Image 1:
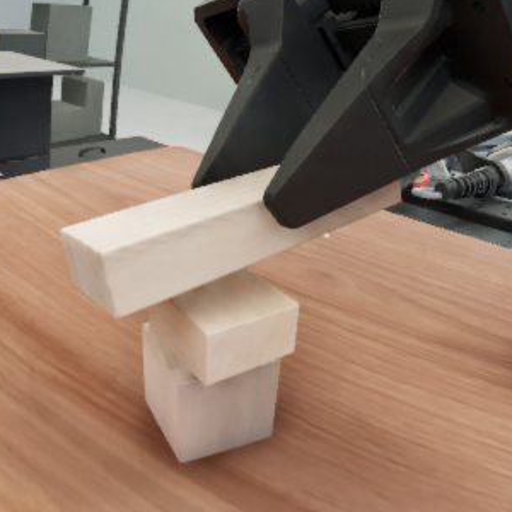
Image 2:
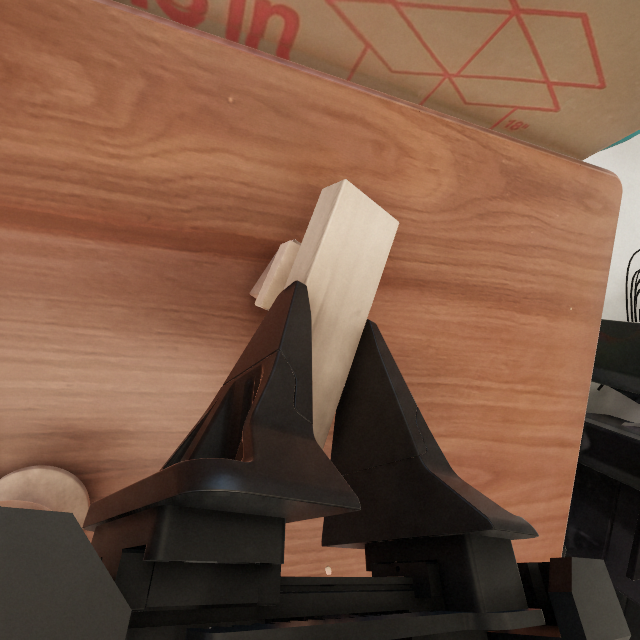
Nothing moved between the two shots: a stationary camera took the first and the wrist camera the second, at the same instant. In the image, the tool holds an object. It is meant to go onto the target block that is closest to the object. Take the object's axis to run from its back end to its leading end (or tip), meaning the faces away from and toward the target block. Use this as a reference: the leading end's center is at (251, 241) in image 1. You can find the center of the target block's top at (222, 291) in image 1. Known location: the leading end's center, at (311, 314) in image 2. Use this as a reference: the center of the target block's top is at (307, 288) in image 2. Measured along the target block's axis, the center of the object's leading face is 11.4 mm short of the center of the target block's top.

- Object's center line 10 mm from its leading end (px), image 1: (245, 204)
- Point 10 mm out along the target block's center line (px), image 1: (225, 255)
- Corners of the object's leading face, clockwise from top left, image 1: (73, 285), (333, 193), (402, 202), (117, 321)
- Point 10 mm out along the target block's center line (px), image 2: (315, 288)
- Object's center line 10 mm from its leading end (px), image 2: (326, 315)
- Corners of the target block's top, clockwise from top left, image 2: (290, 238), (353, 271), (324, 336), (259, 306)
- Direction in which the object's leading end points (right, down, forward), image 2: [-0.57, -0.05, 0.82]
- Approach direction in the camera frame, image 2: [-0.32, -0.09, 0.94]
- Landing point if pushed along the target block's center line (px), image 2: (302, 312)
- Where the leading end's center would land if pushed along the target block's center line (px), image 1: (247, 280)
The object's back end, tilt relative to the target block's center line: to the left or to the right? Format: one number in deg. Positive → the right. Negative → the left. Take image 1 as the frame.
-15
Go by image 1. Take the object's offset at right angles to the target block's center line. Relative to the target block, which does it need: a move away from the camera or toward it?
toward
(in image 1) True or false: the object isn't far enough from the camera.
False
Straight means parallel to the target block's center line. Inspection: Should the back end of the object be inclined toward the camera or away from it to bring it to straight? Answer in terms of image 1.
The back end should be inclined 6° toward the camera.
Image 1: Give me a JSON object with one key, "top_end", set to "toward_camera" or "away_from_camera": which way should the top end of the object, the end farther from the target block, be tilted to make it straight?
{"top_end": "toward_camera"}
